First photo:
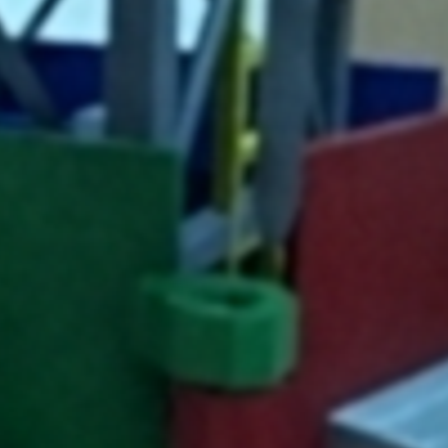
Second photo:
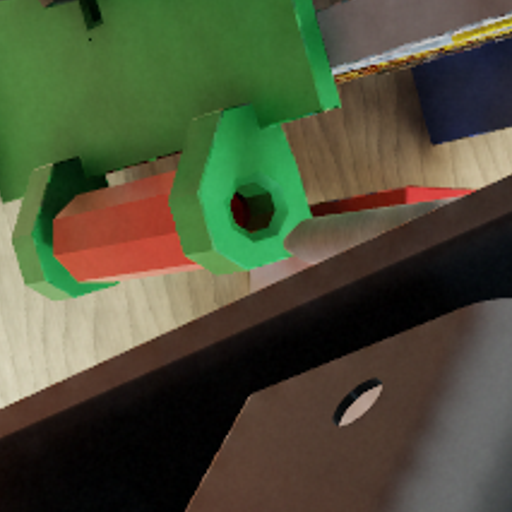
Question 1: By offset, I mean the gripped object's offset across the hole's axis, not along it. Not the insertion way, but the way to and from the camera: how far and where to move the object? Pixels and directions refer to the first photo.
3 mm farther from the camera

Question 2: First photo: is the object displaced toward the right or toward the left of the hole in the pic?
toward the right
